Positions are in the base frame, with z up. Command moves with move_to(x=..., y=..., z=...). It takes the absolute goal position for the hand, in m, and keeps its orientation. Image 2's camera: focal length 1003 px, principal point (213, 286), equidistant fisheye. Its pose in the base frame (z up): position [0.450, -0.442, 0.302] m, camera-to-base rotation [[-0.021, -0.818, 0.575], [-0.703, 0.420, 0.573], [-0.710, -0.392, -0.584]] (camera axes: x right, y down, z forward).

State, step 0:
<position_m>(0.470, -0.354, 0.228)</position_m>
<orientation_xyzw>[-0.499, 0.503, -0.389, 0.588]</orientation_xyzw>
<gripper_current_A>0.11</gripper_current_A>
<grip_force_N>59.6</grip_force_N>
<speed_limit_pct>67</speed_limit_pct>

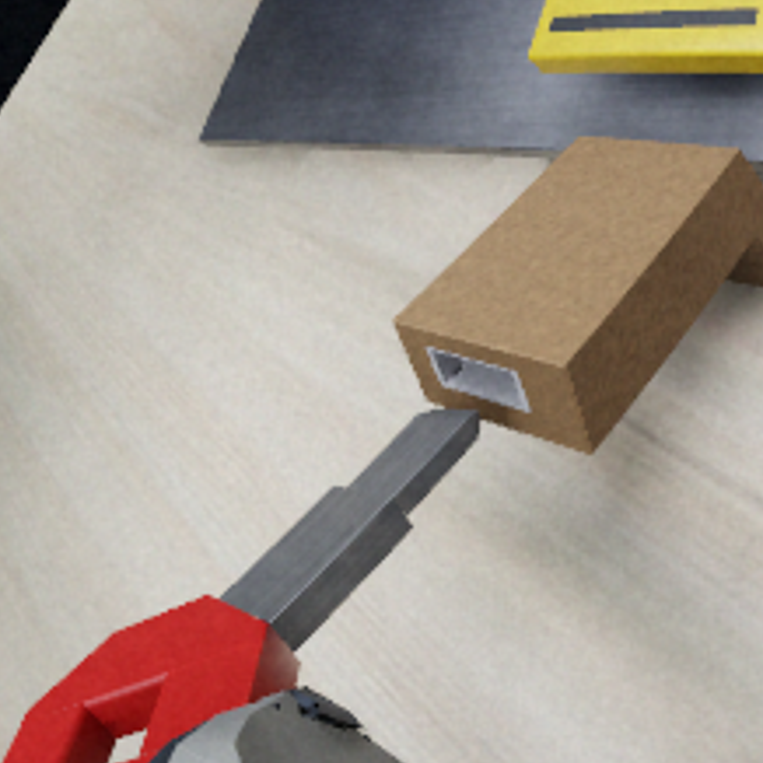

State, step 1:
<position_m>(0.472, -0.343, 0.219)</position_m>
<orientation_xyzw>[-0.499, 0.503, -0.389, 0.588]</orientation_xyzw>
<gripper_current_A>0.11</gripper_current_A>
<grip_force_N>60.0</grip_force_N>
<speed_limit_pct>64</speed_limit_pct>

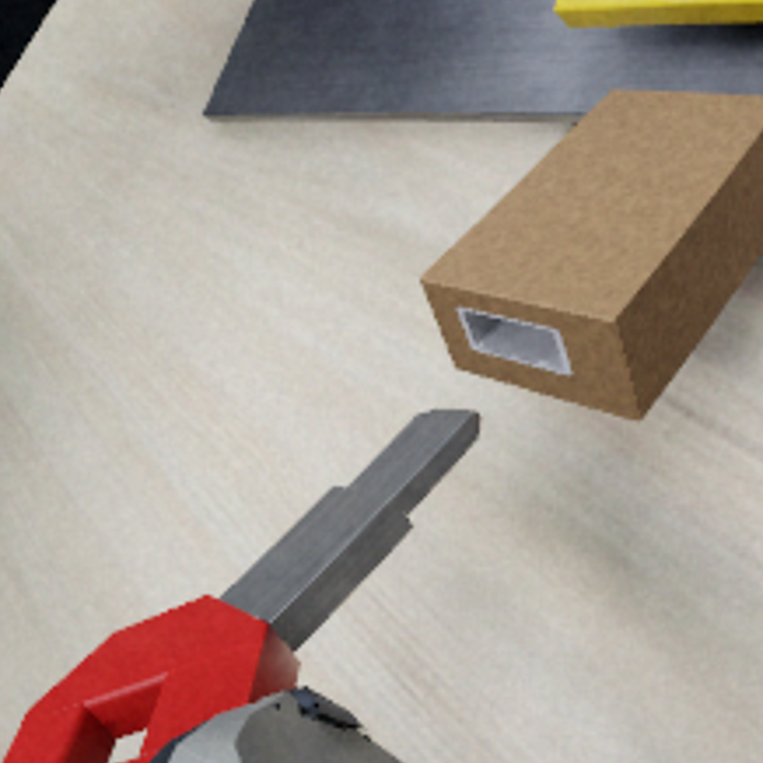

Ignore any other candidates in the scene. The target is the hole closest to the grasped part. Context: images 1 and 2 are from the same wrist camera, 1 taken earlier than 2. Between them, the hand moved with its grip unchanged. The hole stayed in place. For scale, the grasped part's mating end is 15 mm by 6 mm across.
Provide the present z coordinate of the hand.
0.219

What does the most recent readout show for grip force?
60.0 N
